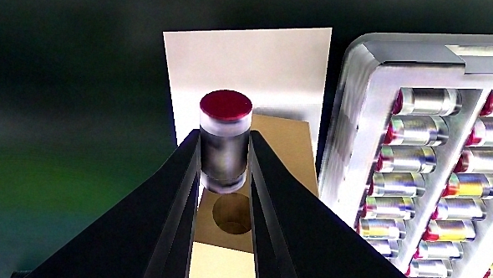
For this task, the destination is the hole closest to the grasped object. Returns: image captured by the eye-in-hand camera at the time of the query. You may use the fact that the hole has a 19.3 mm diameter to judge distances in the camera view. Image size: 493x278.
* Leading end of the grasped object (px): [222, 175]
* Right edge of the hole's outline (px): [257, 215]
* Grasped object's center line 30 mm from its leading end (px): [225, 111]
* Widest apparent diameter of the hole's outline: 46 px
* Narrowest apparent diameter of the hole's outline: 41 px
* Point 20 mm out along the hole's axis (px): [238, 178]
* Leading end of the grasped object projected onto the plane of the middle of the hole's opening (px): [219, 211]
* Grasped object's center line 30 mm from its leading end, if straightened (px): [227, 114]
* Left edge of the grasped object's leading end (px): [198, 172]
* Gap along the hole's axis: 21 mm
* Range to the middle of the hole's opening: 14.7 cm

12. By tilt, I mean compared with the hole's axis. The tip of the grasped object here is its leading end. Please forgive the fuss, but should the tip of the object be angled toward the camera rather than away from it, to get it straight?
No

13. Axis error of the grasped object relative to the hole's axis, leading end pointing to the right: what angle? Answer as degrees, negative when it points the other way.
1
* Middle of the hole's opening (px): [235, 212]
